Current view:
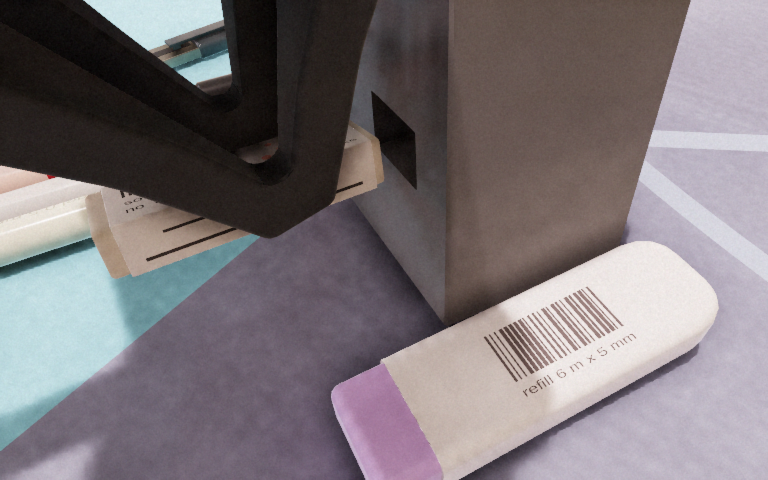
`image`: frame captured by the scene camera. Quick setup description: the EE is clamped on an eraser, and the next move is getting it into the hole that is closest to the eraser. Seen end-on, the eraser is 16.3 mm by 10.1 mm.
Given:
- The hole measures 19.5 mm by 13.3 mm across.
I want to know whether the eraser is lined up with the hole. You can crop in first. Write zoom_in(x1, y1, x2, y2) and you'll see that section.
zoom_in(10, 0, 460, 450)
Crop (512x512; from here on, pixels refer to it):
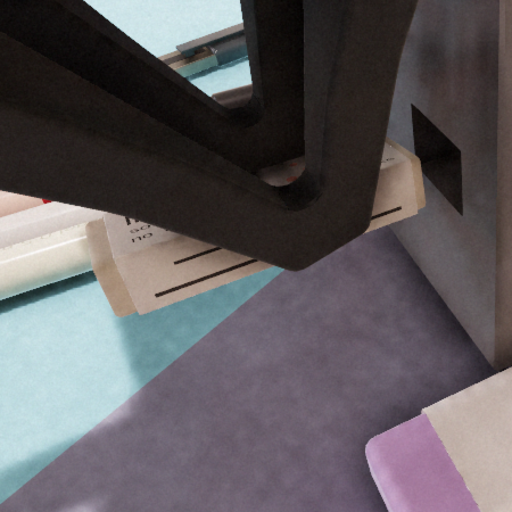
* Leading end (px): [403, 167]
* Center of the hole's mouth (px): [436, 158]
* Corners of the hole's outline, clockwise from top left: [410, 101], [461, 150], [463, 217], [415, 165]
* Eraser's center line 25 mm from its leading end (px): [267, 213]
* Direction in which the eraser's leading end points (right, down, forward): [0.87, -0.35, 0.34]
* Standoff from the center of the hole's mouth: 6 mm
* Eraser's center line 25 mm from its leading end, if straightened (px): [264, 210]
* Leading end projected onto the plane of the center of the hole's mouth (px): [435, 158]
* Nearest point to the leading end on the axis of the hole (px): [404, 168]

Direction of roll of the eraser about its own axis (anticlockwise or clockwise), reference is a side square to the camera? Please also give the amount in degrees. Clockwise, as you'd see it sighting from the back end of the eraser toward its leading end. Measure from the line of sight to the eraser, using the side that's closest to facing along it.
26 degrees clockwise

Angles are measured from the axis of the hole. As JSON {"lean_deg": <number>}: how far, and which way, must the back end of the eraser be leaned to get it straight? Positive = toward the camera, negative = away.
{"lean_deg": -3}

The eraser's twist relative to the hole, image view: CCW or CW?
CCW

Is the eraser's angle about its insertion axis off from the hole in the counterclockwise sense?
Yes.

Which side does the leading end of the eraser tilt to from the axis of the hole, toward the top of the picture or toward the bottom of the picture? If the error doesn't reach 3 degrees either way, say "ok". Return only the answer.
ok

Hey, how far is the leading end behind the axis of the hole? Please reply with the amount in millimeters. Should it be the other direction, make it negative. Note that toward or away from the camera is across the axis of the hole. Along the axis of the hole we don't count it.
0

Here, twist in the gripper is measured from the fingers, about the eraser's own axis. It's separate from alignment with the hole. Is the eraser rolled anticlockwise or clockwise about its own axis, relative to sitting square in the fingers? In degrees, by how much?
17 degrees anticlockwise
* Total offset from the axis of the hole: 0 mm
